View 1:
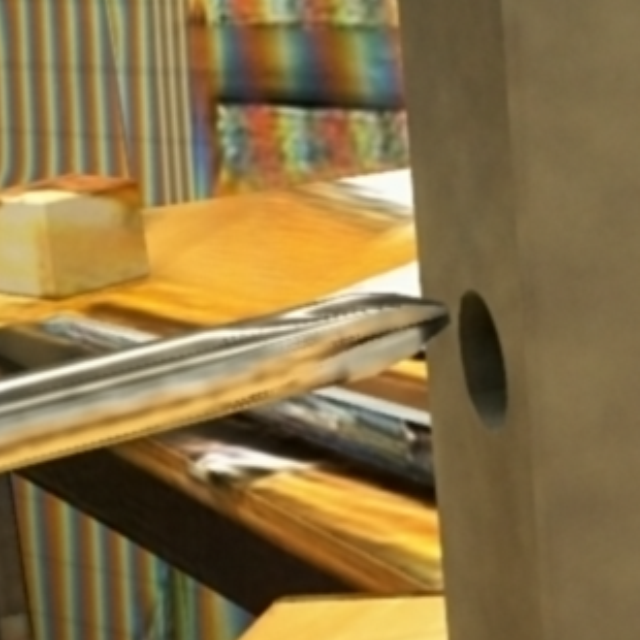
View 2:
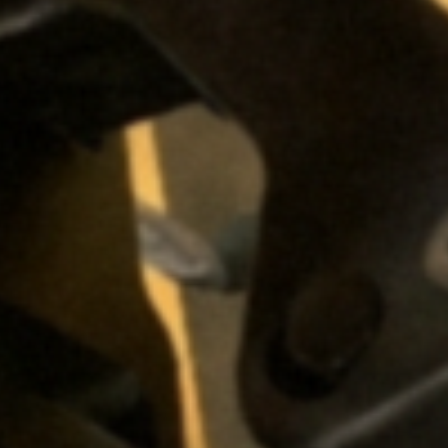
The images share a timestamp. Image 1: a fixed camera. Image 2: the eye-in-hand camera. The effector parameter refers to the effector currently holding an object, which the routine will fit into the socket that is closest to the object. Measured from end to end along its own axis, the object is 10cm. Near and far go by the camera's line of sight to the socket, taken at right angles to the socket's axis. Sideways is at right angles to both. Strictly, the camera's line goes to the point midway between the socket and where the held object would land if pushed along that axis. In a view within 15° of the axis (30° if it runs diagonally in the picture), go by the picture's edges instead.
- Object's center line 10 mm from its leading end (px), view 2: (167, 247)
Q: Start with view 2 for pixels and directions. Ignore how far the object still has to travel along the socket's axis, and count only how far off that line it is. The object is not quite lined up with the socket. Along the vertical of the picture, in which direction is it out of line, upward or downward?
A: Downward
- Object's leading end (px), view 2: (223, 282)
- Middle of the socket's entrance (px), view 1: (482, 362)
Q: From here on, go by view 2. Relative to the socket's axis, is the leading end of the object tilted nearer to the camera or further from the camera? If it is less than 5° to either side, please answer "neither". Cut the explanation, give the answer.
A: neither
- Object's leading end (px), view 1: (447, 313)
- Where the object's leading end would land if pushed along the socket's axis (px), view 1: (484, 306)
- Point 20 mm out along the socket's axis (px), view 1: (190, 416)
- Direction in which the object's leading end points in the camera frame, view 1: [0.89, -0.24, 0.39]
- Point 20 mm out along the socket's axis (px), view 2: (129, 189)
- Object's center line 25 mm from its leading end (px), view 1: (73, 406)
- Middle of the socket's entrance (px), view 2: (239, 253)
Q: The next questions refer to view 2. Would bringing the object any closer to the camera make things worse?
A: Yes
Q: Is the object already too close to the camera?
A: Yes
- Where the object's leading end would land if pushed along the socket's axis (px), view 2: (236, 290)
